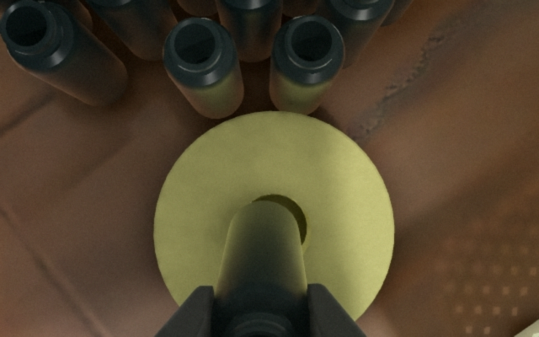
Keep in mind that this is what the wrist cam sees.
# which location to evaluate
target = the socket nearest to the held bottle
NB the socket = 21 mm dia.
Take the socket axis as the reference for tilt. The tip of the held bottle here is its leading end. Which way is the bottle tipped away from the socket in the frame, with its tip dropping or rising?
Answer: rising

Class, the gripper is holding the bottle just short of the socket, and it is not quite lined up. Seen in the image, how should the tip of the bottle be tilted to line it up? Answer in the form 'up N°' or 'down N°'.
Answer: down 15°

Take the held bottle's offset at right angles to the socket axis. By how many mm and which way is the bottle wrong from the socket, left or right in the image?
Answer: 3.0 mm left
